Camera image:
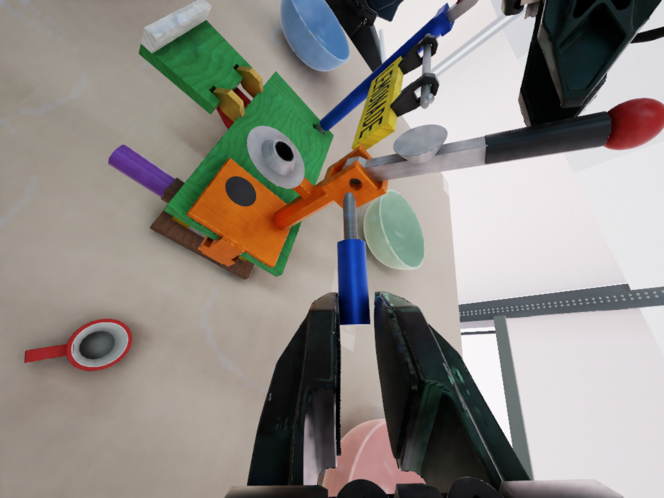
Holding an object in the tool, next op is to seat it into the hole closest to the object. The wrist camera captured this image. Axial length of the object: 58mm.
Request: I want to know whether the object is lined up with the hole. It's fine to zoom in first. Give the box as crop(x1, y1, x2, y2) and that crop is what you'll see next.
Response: crop(230, 120, 400, 290)
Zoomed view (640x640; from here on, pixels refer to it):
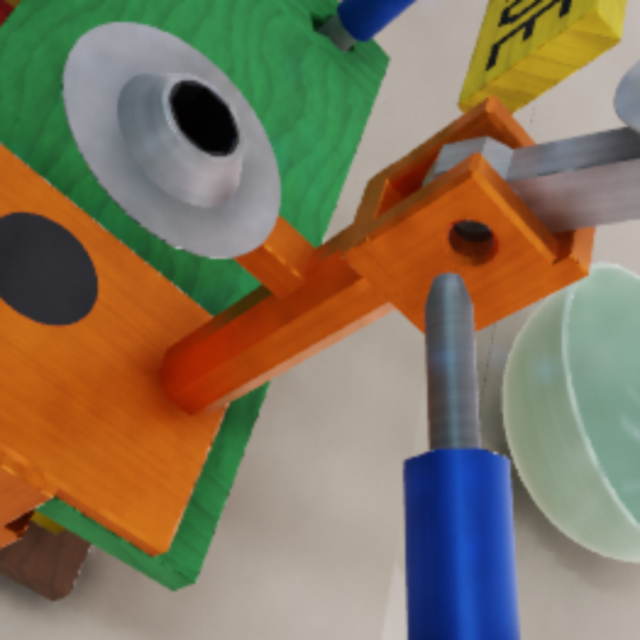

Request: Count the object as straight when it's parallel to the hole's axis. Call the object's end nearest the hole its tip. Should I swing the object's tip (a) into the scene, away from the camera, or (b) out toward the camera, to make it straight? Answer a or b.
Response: a

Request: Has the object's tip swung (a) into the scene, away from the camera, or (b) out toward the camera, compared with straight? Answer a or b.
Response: b

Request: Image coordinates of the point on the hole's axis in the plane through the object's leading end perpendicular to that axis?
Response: (448, 326)

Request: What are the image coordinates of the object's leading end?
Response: (447, 278)

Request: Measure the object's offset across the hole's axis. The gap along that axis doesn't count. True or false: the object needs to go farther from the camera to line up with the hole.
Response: True

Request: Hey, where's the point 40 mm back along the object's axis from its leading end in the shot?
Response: (460, 598)

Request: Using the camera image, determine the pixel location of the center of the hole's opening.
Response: (470, 242)

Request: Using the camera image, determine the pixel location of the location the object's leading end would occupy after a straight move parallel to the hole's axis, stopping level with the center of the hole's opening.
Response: (470, 193)

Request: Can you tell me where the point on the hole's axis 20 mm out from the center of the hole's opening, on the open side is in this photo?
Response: (443, 346)

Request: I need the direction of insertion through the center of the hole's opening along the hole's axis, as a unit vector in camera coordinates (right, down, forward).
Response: [0.22, -0.81, 0.55]

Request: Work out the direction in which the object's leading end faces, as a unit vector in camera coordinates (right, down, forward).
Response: [-0.02, -0.95, 0.31]
